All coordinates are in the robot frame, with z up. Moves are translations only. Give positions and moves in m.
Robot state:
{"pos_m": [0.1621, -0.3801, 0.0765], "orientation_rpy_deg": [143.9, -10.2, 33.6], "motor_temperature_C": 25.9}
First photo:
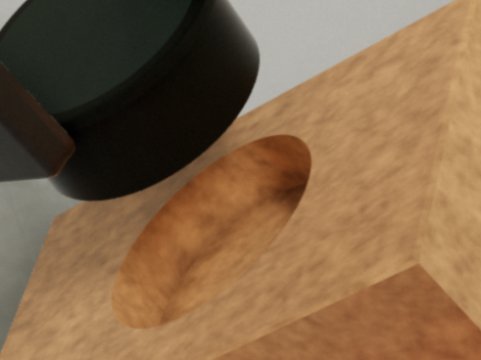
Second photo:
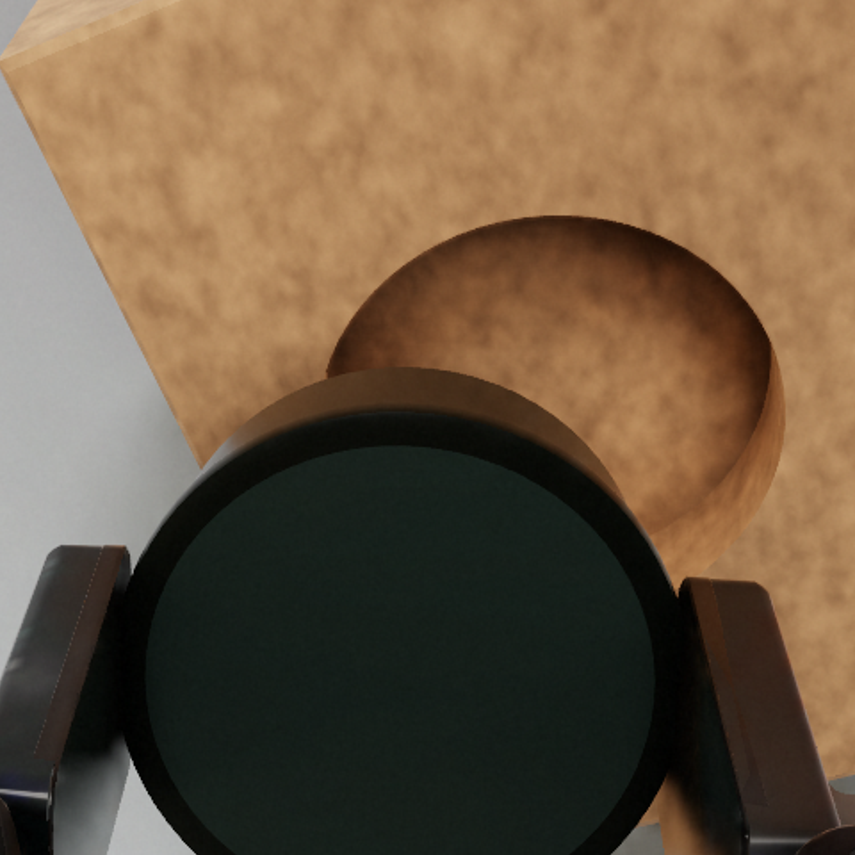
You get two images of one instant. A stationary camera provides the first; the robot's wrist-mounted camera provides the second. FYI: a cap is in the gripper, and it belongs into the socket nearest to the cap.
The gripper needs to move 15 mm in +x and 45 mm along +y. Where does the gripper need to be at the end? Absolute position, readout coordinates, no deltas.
[0.1771, -0.3351, 0.0765]
